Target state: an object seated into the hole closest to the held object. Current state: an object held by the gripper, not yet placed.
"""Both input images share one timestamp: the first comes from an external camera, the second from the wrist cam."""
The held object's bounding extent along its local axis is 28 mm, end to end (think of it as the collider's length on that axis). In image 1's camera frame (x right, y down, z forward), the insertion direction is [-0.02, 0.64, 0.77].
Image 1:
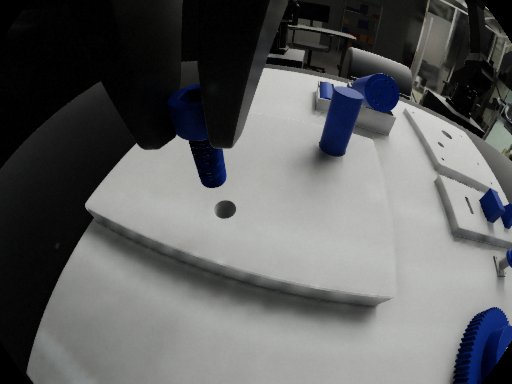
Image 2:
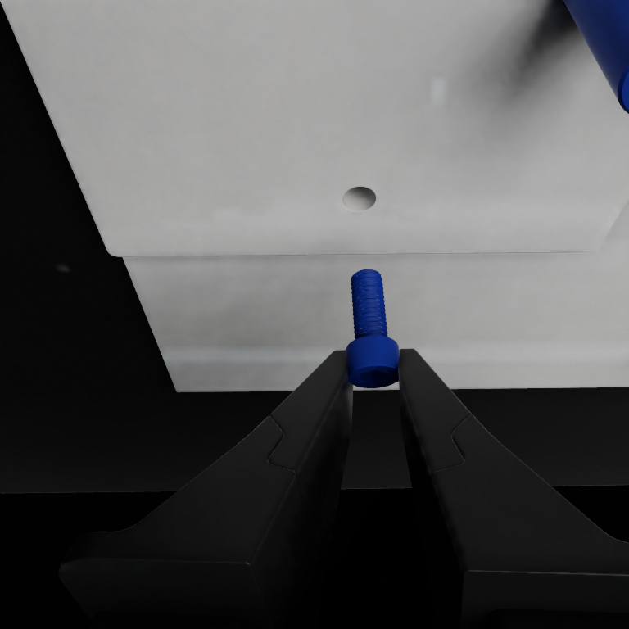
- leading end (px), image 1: (213, 178)
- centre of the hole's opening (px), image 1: (224, 209)
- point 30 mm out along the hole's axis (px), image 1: (215, 151)
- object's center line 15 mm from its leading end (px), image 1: (205, 141)
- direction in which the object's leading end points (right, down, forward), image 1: [-0.01, 0.58, 0.82]
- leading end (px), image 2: (366, 278)
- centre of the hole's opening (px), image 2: (359, 199)
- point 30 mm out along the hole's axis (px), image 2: (366, 284)
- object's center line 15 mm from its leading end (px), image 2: (370, 328)
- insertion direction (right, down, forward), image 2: [-0.01, -0.81, 0.59]
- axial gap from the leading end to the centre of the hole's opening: 23.7 mm
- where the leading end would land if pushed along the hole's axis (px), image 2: (360, 213)
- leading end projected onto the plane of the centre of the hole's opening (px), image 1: (222, 219)
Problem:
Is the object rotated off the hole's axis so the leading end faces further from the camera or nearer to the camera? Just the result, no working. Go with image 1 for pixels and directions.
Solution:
further
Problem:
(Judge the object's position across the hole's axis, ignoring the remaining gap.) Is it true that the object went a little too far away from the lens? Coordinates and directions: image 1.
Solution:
No
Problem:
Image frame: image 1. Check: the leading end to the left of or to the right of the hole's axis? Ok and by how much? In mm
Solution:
1.9 mm left
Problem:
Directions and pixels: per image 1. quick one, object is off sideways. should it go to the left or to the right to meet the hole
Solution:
to the right
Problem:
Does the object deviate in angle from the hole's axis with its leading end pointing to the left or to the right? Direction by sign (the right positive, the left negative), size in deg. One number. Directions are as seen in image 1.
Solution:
+2
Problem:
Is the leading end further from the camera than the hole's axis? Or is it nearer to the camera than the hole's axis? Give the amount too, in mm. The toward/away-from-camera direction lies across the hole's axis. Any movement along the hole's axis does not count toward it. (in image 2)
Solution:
5.3 mm further
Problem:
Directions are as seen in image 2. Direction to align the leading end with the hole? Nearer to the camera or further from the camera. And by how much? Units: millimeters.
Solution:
5.3 mm nearer
